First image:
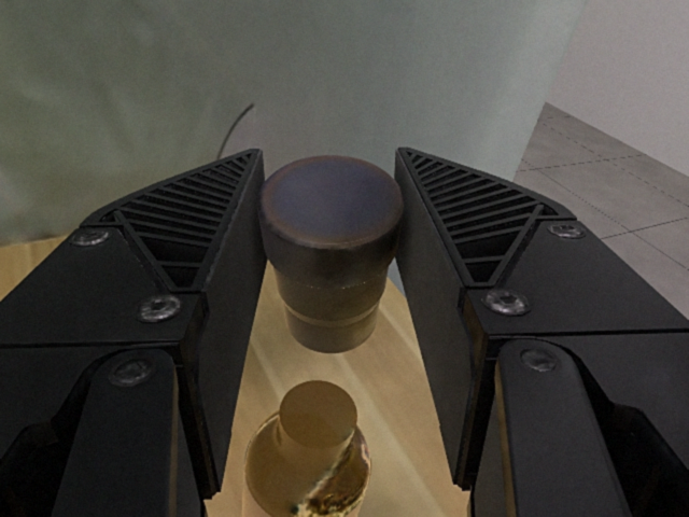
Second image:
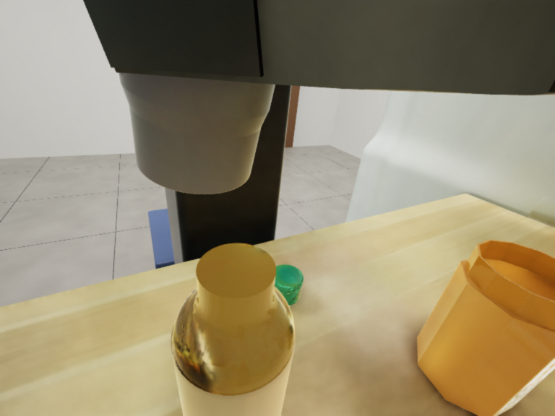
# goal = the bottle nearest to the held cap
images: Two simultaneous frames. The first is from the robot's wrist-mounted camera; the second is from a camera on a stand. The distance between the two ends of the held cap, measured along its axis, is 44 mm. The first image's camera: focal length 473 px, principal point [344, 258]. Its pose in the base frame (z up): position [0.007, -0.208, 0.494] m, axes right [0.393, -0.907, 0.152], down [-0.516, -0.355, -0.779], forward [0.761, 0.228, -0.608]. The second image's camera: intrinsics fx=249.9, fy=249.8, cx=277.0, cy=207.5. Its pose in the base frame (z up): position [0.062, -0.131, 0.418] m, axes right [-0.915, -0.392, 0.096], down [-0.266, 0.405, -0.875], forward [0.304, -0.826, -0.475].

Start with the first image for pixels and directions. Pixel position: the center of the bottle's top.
[318, 412]

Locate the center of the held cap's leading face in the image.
[331, 315]

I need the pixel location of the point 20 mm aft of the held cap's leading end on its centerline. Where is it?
[330, 269]

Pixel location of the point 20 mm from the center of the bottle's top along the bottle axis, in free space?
[326, 372]

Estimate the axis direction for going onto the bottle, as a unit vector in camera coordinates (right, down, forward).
[-0.15, 0.78, 0.61]

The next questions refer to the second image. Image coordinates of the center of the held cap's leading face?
[197, 163]

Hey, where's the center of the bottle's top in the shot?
[237, 267]

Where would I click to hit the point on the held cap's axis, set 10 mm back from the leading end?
[200, 124]

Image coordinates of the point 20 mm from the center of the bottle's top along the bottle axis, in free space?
[238, 212]

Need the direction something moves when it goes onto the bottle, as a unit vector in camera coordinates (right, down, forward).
[-0.10, 0.87, 0.47]

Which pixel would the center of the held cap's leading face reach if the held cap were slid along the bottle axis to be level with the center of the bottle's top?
[203, 266]

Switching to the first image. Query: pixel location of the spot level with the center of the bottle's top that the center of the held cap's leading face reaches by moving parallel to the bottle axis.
[317, 385]

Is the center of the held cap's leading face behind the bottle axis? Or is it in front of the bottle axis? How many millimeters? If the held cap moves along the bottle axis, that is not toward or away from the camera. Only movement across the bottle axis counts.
10.1 mm behind

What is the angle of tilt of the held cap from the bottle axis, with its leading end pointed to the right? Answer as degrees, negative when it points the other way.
7

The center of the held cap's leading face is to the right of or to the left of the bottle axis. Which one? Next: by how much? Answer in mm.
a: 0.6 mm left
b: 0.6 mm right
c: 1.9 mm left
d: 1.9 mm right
c

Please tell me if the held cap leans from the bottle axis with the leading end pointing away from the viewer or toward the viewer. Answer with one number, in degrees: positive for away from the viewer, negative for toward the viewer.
10

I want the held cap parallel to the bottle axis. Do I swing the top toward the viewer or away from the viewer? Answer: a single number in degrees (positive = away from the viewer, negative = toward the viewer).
10
